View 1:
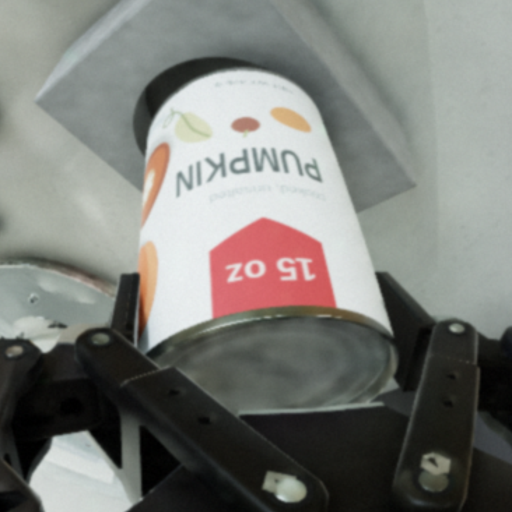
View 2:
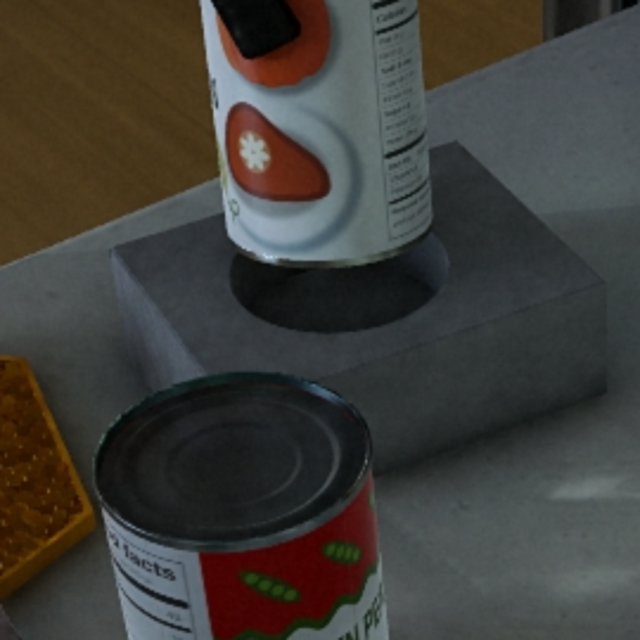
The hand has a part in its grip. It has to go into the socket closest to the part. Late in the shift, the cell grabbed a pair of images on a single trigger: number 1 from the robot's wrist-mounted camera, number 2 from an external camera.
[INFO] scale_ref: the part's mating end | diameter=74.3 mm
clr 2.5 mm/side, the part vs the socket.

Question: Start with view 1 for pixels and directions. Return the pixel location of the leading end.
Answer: (235, 143)
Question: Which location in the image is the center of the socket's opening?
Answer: (220, 134)
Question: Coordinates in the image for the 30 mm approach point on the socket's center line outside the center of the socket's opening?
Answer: (212, 180)
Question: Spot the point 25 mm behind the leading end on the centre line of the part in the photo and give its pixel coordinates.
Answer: (241, 182)
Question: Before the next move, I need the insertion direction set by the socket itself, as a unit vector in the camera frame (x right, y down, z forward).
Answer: [0.17, -0.71, 0.69]
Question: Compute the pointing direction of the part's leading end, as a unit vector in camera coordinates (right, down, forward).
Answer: [-0.01, -0.68, 0.74]
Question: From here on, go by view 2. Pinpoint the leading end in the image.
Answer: (330, 230)
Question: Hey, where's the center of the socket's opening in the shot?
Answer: (338, 268)
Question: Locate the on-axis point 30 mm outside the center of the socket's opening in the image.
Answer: (331, 196)
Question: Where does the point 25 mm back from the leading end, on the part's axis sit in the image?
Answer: (324, 164)
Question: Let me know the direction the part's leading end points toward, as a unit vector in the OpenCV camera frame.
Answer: [0.05, 0.89, 0.45]
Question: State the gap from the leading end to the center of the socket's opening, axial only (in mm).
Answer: 10.8
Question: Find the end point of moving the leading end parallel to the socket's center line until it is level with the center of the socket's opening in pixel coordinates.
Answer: (333, 255)
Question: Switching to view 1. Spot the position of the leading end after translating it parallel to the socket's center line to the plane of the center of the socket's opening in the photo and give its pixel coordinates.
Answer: (237, 128)
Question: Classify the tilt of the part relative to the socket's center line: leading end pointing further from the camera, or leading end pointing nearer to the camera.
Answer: further
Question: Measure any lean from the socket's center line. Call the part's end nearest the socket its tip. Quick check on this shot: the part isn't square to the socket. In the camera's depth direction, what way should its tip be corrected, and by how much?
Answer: Toward the camera, 4°
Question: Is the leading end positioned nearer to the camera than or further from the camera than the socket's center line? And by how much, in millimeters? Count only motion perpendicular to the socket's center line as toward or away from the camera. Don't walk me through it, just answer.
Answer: 5.0 mm nearer
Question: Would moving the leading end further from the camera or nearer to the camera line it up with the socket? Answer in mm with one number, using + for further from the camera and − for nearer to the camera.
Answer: 5.0
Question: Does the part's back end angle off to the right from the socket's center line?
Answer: yes
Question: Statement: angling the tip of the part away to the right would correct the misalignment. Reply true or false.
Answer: true
